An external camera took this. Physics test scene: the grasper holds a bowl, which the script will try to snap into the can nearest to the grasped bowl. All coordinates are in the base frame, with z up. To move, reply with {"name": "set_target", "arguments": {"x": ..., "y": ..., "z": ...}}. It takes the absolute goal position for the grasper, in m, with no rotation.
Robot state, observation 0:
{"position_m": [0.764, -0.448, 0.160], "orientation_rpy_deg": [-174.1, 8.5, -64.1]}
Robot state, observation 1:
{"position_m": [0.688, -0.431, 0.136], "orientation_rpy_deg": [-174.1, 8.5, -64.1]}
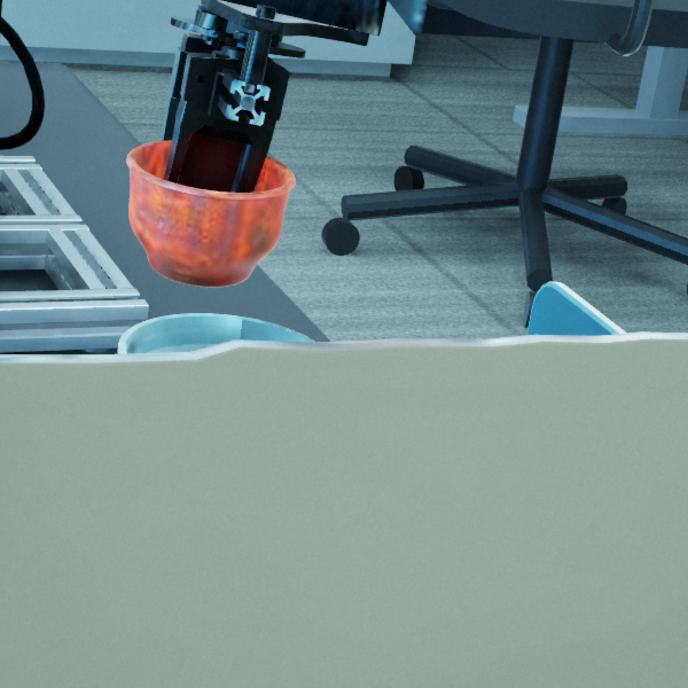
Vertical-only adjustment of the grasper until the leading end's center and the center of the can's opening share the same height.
{"name": "set_target", "arguments": {"x": 0.688, "y": -0.431, "z": 0.109}}
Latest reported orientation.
[-174.1, 8.5, -64.1]
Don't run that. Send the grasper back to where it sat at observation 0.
{"name": "set_target", "arguments": {"x": 0.764, "y": -0.448, "z": 0.160}}
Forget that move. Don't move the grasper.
{"name": "set_target", "arguments": {"x": 0.688, "y": -0.431, "z": 0.136}}
